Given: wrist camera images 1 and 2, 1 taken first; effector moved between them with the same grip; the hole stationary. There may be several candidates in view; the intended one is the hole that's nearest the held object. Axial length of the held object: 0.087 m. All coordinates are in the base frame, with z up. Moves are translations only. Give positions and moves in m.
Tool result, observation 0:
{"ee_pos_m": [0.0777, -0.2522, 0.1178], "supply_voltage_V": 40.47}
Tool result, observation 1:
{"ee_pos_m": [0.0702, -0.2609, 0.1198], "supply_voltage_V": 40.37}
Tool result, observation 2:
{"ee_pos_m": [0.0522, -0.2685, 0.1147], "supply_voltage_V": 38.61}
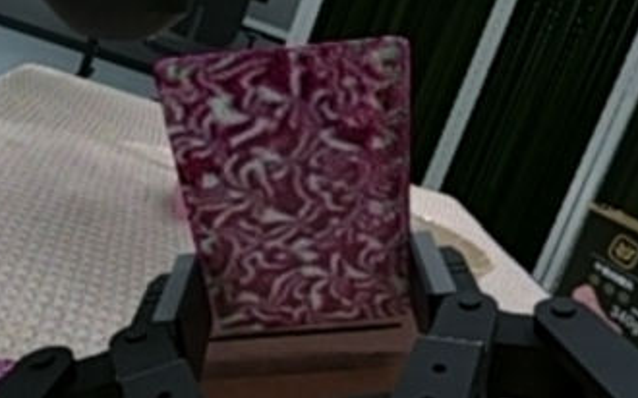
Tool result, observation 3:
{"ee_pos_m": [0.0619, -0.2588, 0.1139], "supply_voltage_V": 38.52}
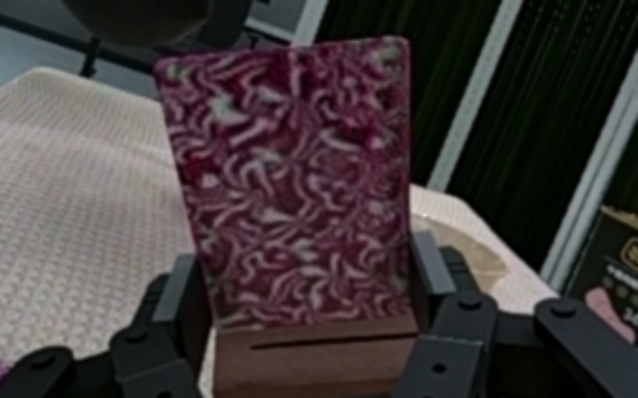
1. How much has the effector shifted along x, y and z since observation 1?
[-0.0083, 0.0021, -0.0059]

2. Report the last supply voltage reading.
38.52 V

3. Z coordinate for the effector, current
0.1139 m
